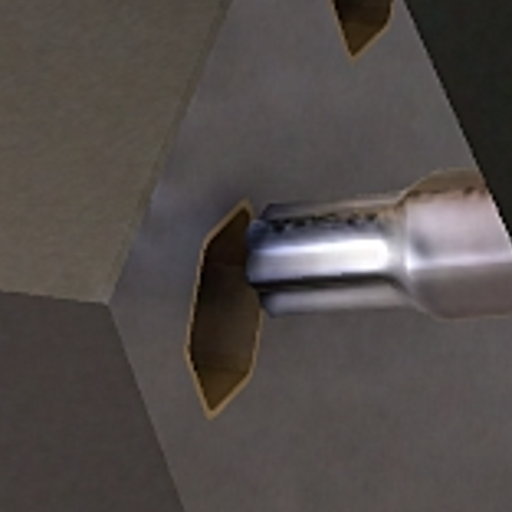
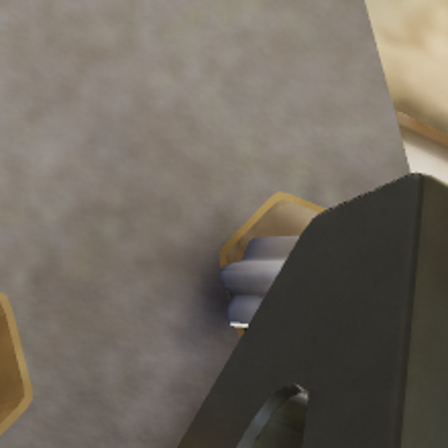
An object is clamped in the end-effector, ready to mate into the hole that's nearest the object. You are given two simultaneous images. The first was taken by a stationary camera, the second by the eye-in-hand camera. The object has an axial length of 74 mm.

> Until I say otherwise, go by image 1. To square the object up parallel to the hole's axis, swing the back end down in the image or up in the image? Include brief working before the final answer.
Leading end at (263, 261)
10 mm back along its center line: (389, 250)
If it were straight, that would be at (393, 277)
The difference has a component of 26.9 px up in the image
At about 13.99 px/mm, that's 26.9 / 13.99 = 1.9 mm
Its back end leans asin(1.9 / 10) = 11° that way, so its leading end points down in the image
Final answer: Down
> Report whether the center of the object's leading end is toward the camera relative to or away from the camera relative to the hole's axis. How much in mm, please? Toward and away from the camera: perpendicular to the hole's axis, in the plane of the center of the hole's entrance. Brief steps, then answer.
Image 1: leading end at (263, 261), hole at (228, 308)
Image 2: leading end at (259, 288), hole at (303, 284)
Let g be the gap along the axis, d the offset away from image 1's camera, and s the offset downward in image 1
s ≈ -3.7 mm
In image 1 it looks 2.1 mm out along the axis: 0.93 g + 0.36 d = 2.1
In image 2 it looks -0.9 mm across the axis (down is positive): -0.87 d - 0.49 s = -0.9
Solving: g = 1.1 mm, d = 3.1 mm
Final answer: Away, 3.1 mm
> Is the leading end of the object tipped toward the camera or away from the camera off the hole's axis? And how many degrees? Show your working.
If it were straight, the object would be seen about 69° from end-on
It's seen about 65° from end-on
Its back end leans 69 - 65 = 4° toward the camera, so its leading end points away from the camera
Final answer: Away, 4°
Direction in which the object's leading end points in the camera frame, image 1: [-0.91, 0.07, 0.41]
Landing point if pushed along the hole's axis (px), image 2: (253, 290)
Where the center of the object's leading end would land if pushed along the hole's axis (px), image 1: (250, 259)
